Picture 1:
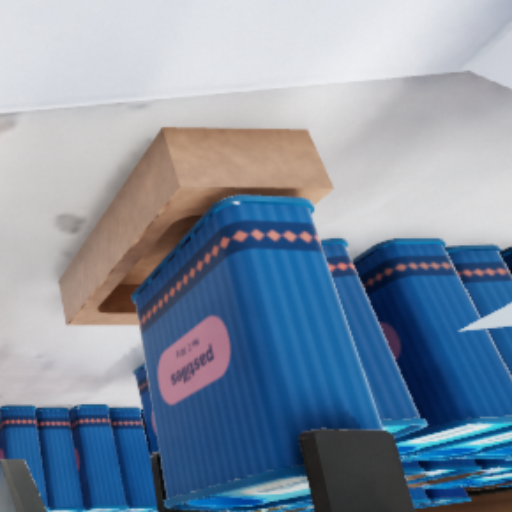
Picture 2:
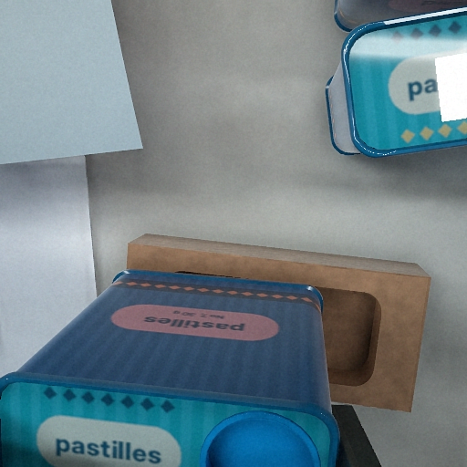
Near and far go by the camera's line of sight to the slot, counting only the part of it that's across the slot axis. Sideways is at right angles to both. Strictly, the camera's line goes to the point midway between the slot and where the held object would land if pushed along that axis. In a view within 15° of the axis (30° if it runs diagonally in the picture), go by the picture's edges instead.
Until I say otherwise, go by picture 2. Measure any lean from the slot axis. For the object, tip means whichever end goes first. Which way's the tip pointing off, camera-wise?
Toward the camera.
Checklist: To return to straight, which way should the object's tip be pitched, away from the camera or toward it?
The tip should be pitched 4° away from the camera.
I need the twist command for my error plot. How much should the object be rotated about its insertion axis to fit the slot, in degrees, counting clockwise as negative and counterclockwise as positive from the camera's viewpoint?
-2°
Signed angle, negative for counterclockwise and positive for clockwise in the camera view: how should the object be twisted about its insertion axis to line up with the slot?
2°
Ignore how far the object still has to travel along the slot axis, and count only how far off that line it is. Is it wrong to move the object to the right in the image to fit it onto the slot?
No
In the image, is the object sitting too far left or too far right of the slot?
Left
